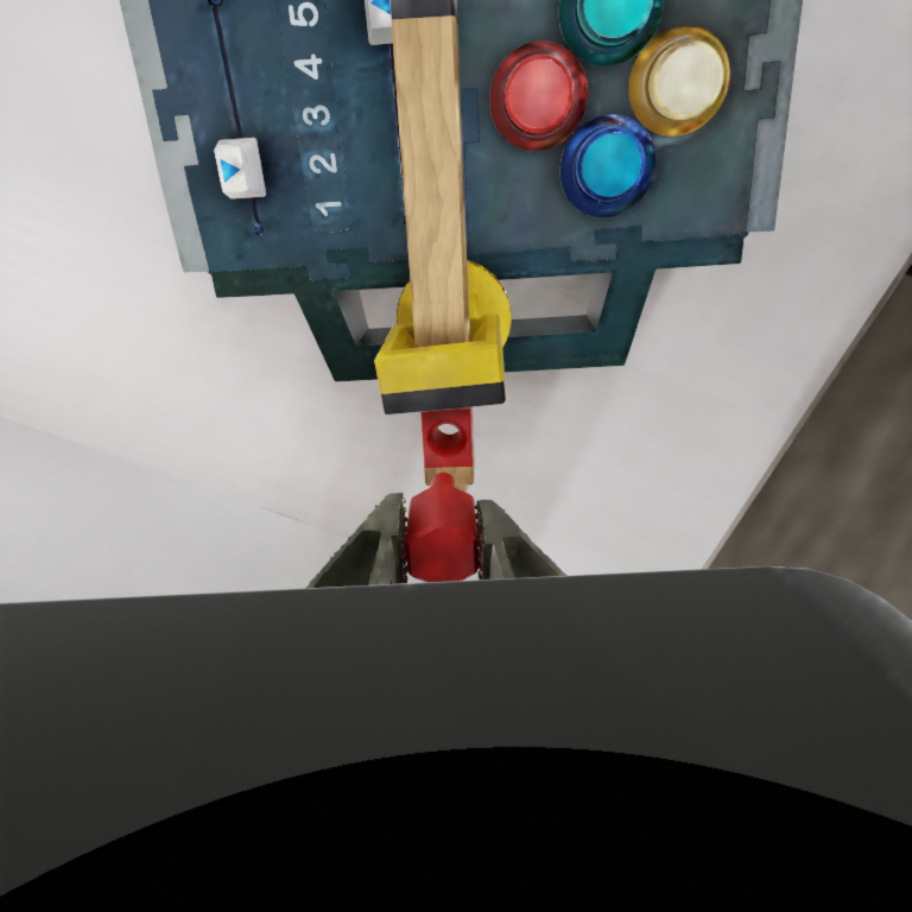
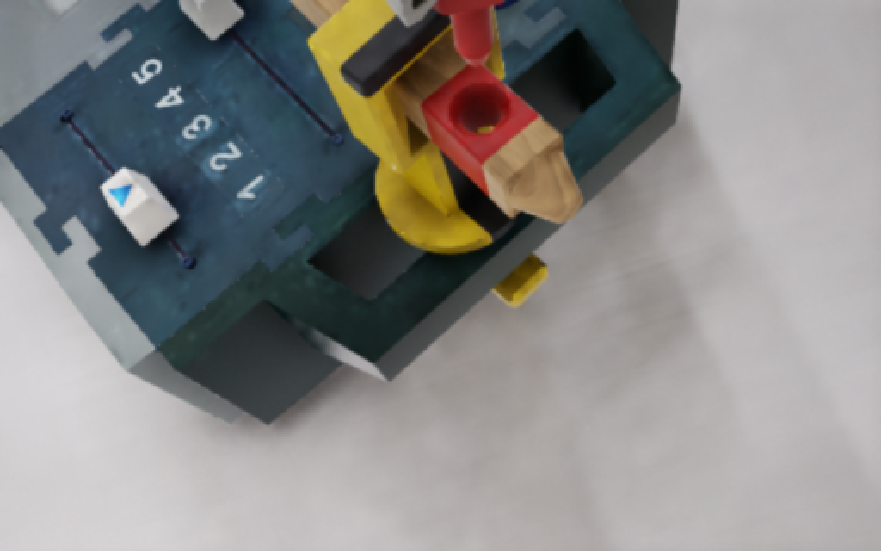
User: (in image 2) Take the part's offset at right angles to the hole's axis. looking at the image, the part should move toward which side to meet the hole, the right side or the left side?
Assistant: the left side
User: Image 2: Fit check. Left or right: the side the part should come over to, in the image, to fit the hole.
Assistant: Left
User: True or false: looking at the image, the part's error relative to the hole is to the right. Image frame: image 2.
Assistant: True
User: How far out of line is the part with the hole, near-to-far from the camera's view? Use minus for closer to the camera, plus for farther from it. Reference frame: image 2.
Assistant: -2.7 mm
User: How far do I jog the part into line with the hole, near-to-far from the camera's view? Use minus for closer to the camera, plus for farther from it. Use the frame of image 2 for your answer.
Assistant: +2.7 mm
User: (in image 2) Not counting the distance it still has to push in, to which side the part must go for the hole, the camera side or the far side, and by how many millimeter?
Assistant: To the far side, 2.7 mm.
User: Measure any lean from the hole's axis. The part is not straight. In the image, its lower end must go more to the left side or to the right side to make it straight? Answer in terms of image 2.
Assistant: right
